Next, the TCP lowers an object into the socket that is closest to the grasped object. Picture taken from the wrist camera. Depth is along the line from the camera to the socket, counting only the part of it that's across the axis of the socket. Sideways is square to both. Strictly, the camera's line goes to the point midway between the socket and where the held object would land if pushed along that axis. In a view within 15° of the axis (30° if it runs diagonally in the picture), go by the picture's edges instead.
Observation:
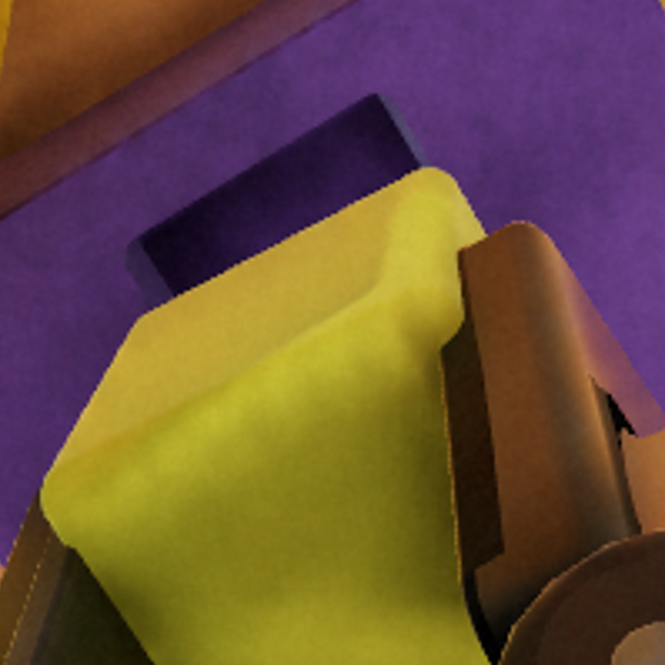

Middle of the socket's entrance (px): [329, 295]
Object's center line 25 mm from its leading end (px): [349, 559]
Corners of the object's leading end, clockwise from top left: [129, 318], [441, 153], [621, 462], [308, 607]
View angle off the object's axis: 25°
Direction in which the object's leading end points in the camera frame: [0.12, -0.19, 0.97]
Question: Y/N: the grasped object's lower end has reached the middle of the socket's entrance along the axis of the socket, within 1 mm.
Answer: No
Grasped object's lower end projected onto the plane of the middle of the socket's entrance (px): [327, 291]
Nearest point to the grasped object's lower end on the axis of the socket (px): [374, 394]
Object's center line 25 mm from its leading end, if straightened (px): [441, 542]
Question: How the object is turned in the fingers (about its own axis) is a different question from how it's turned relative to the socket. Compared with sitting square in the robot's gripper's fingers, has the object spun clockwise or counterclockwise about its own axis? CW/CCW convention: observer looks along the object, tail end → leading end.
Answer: Clockwise
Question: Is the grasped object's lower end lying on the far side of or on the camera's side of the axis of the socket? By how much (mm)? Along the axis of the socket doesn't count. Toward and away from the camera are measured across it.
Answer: Camera's side, 0.5 mm
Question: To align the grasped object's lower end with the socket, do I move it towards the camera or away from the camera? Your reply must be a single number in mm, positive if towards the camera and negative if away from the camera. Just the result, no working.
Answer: -0.5
